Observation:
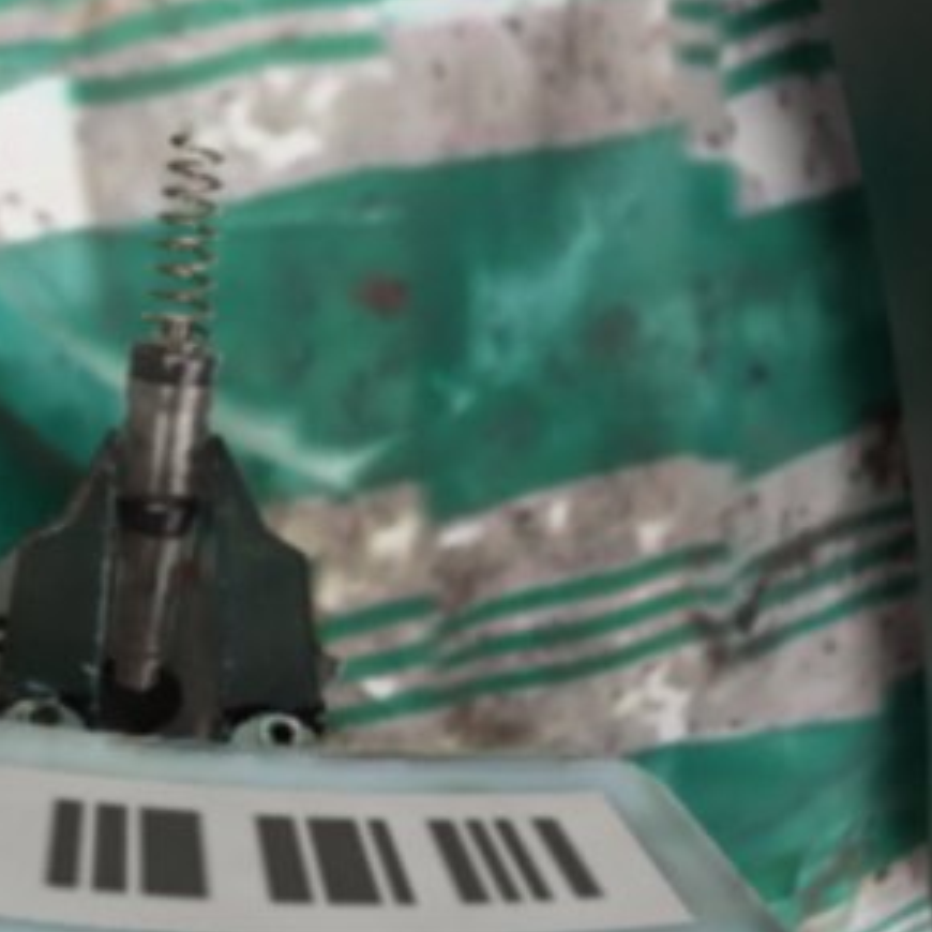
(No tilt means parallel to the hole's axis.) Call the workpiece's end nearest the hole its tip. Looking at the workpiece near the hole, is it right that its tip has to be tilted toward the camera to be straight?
No
